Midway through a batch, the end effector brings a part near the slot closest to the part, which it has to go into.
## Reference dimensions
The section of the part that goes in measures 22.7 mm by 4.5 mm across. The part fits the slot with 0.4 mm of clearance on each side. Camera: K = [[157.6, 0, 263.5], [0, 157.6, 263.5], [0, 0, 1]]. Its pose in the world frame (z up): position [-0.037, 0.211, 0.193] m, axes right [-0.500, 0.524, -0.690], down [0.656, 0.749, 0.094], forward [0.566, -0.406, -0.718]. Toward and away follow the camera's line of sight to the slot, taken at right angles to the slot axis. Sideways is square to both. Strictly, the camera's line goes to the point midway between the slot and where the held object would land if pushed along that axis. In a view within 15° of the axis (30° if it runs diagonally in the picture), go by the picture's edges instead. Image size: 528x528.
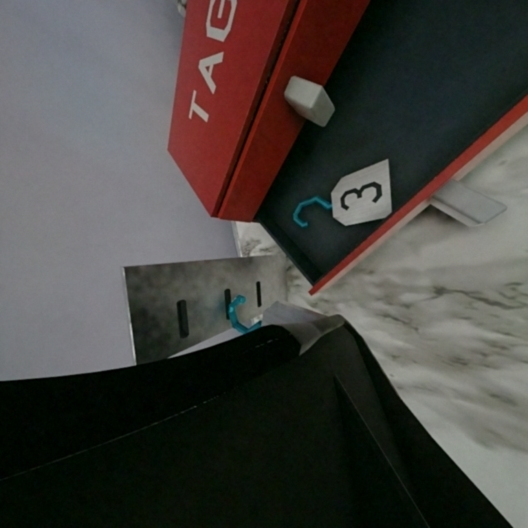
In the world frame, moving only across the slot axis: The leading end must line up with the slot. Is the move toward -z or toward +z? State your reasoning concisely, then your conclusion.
Move toward the bottom of the picture ≈ -1.9 mm, along [0.57, 0.64, 0.52]
Move further from the camera ≈ 0.6 mm, along [0.34, 0.38, -0.86]
z: -1.9 × 0.52 + 0.6 × -0.86 = -1.5 mm
Answer: -z
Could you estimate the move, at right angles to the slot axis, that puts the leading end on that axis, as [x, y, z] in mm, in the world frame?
[-0.9, -1.0, -1.5]
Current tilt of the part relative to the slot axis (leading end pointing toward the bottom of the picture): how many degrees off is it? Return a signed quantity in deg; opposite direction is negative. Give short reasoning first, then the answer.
Leading end at (230, 307)
30 mm back along its center line: (258, 323)
If it were straight, that would be at (259, 317)
The difference has a component of 5.6 px toward the bottom of the picture
At about 1.81 px/mm, that's 5.6 / 1.81 = 3.1 mm
Its rear end leans asin(3.1 / 30) = 6° that way, so its leading end points toward the top of the picture
Answer: -6
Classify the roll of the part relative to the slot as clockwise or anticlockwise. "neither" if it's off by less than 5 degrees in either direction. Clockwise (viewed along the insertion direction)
Clockwise
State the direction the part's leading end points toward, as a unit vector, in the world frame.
[0.68, -0.73, -0.05]
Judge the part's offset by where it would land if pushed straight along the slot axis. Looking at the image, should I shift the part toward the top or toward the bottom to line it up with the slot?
Shift it toward the top of the image.
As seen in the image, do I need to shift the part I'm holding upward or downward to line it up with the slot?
upward
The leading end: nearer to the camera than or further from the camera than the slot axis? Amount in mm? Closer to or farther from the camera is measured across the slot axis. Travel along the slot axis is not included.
Nearer, 0.6 mm
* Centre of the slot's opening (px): (228, 304)
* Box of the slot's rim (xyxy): [224, 288, 232, 320]
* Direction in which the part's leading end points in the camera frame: [-0.69, -0.10, 0.72]
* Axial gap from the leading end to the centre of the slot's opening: 4.5 mm
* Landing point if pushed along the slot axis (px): (226, 306)
